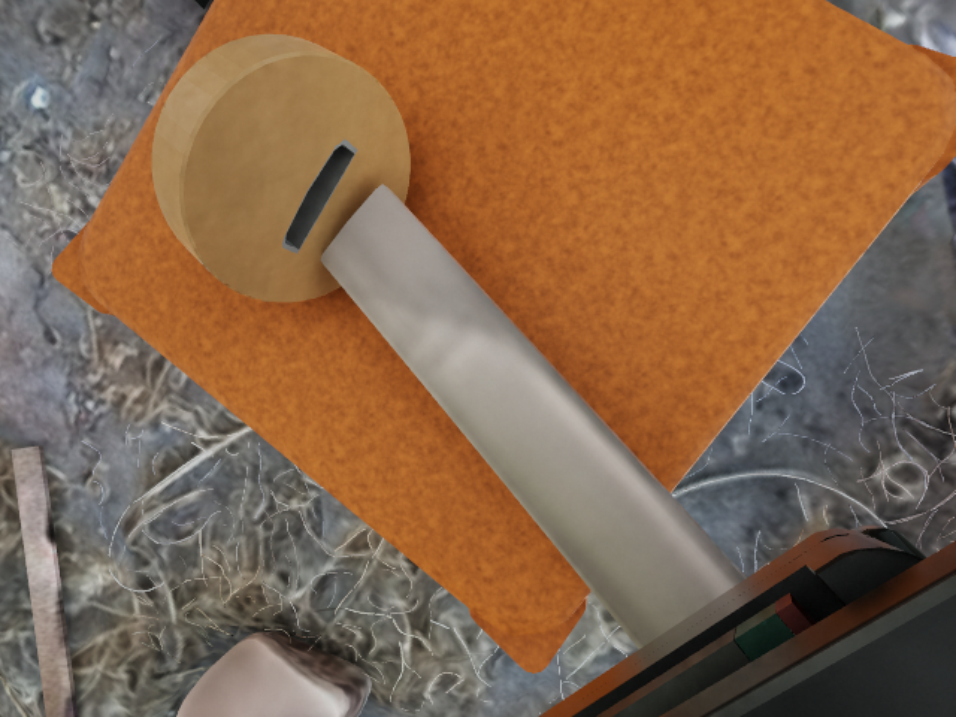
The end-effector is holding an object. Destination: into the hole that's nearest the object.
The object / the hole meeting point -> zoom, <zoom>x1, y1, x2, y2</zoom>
<zoom>150, 40, 690, 580</zoom>
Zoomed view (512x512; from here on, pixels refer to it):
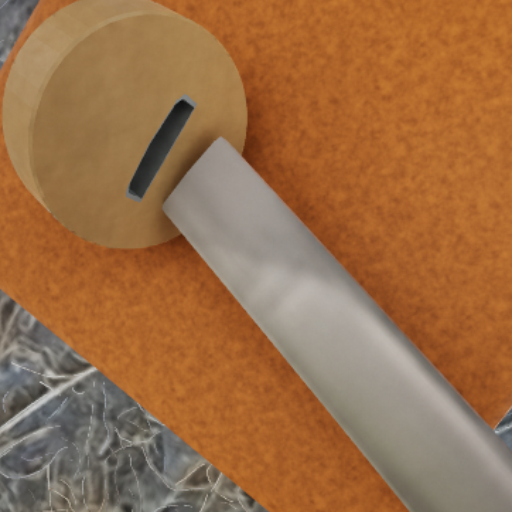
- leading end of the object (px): x=192, y=174
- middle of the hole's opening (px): x=159, y=148
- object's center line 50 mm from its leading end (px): x=298, y=298
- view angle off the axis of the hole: 40 degrees
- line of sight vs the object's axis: 56 degrees
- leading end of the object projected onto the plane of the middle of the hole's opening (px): x=184, y=168

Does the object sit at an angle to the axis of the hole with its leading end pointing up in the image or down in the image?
up

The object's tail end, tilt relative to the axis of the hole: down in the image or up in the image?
down

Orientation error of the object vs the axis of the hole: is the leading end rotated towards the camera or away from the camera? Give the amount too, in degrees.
towards, 10 degrees

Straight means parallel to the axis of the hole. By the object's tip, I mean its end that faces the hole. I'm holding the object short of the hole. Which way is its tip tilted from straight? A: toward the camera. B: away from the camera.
A

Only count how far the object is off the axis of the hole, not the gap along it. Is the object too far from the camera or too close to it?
Too far from the camera, by 11.3 mm.

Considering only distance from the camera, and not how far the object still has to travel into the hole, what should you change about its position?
Move it closer to the camera
